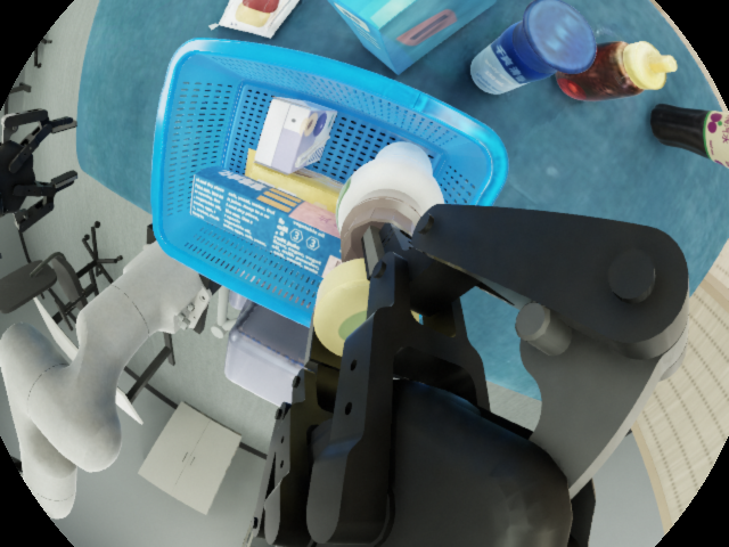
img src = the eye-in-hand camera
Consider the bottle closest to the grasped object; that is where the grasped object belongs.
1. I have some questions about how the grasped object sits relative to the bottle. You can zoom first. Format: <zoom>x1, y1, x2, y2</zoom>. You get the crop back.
<zoom>270, 140, 500, 370</zoom>
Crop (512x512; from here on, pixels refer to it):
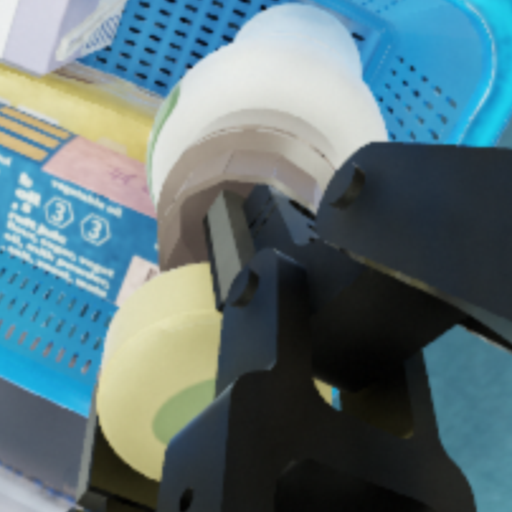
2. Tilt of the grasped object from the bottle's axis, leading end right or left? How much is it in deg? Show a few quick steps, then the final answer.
Leading end at (210, 353)
10 mm back along its center line: (213, 385)
If it were straight, that would be at (200, 386)
The difference has a component of 12.2 px right
At about 5.62 px/mm, that's 12.2 / 5.62 = 2.2 mm
Its back end leans asin(2.2 / 10) = 13° that way, so its leading end points left
Answer: left, 13°
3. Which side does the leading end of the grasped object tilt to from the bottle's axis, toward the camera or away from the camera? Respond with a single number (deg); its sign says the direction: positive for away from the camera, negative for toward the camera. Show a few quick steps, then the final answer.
Leading end at (210, 353)
10 mm back along its center line: (213, 385)
If it were straight, that would be at (200, 386)
The difference has a component of 3.1 px toward the camera
At about 4.22 px/mm, that's 3.1 / 4.22 = 0.7 mm
Its back end leans asin(0.7 / 10) = 4° that way, so its leading end points away from the camera
Answer: 4
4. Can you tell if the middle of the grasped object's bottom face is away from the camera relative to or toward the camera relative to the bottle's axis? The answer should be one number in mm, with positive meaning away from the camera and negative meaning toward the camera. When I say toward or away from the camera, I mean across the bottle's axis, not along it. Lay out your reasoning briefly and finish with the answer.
Leading end at (210, 353), bottle at (242, 257)
Gap along the axis ≈ 10.7 mm
Pushed straight on, it lands at (219, 322)
Its miss has a component of 69.2 px away from the camera
Scale that way ≈ 4.29 px/mm
Offset = 69.2 / 4.29 = 16.1 mm
Answer: 16.1
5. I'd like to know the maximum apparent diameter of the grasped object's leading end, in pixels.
209 px
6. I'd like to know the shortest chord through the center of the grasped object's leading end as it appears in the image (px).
170 px
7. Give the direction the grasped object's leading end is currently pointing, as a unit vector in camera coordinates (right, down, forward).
[-0.06, -0.50, 0.86]
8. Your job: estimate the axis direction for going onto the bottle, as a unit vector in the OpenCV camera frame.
[0.17, -0.52, 0.84]
